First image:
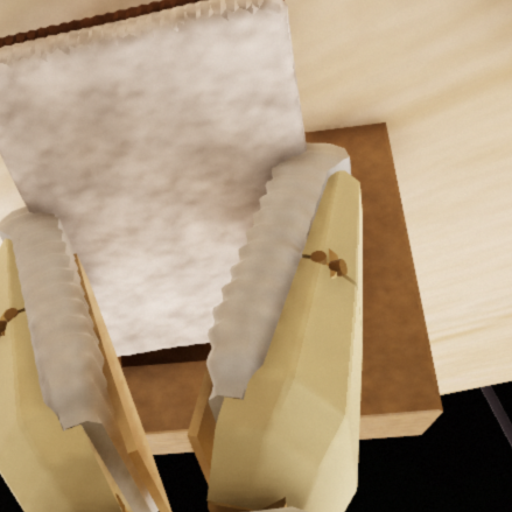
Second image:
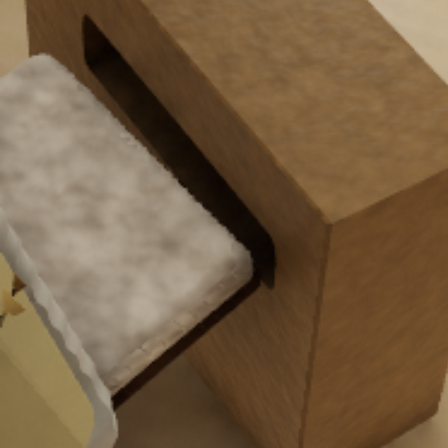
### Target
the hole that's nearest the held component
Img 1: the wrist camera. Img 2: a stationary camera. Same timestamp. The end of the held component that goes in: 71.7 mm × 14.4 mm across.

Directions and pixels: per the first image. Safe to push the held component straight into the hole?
No. Swing the held component's rear end 22 degrees closer to the camera, pivoting on its leading end. Then guide it straight in.
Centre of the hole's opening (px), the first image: [214, 333]
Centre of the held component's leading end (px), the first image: [212, 329]
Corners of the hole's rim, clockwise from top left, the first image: [100, 319], [329, 297], [337, 348], [100, 370]
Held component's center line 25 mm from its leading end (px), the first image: [195, 275]
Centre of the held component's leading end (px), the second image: [156, 157]
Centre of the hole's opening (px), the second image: [175, 147]
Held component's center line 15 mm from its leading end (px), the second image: [95, 205]
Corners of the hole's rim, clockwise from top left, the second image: [81, 7], [278, 243], [273, 295], [83, 62]
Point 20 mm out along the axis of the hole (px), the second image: [81, 186]
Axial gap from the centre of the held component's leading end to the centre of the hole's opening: 4.3 mm
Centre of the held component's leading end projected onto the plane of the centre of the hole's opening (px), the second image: [176, 149]
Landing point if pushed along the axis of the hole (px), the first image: [213, 333]
